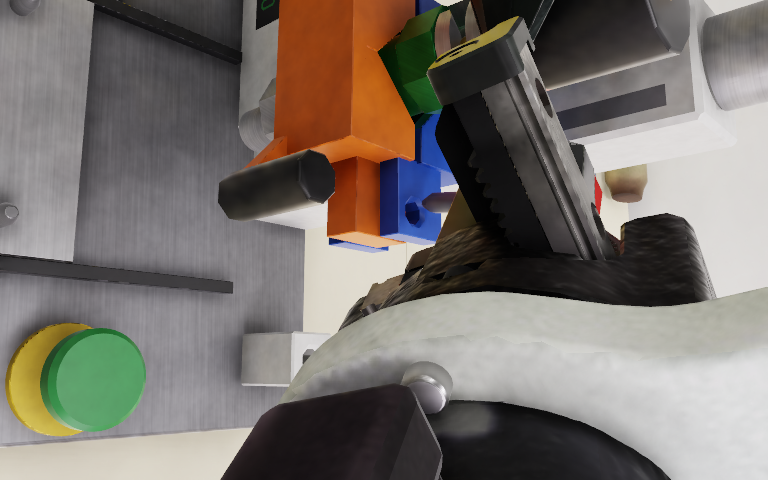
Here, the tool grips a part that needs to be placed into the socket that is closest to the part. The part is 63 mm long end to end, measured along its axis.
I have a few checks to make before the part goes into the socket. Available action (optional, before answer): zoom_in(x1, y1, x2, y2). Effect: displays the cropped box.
zoom_in(380, 160, 480, 260)
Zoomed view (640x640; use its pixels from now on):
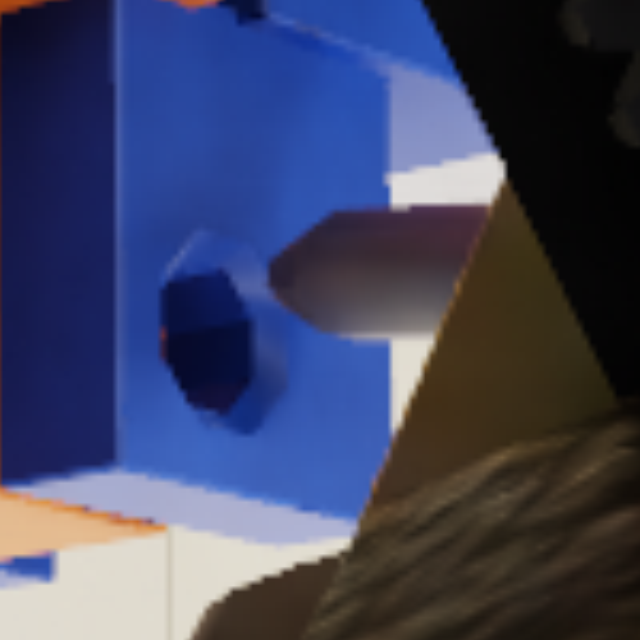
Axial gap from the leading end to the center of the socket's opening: 2.3 mm
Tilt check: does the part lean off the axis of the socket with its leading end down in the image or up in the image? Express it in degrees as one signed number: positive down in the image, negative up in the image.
-6
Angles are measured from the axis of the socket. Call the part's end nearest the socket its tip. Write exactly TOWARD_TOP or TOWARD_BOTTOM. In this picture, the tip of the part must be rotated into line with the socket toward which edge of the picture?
TOWARD_BOTTOM
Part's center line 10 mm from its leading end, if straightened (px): (449, 244)
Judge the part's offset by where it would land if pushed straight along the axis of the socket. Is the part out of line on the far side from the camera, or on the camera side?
On the far side from the camera, 2.6 mm.
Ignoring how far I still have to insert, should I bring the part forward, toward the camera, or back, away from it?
I should bring it forward.
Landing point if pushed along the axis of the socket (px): (247, 284)
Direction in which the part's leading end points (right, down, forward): [-0.56, -0.03, 0.83]
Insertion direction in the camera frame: [-0.75, 0.12, 0.65]
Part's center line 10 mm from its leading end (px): (412, 273)
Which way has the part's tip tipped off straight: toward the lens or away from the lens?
Away from the lens, by 16°.
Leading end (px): (284, 277)
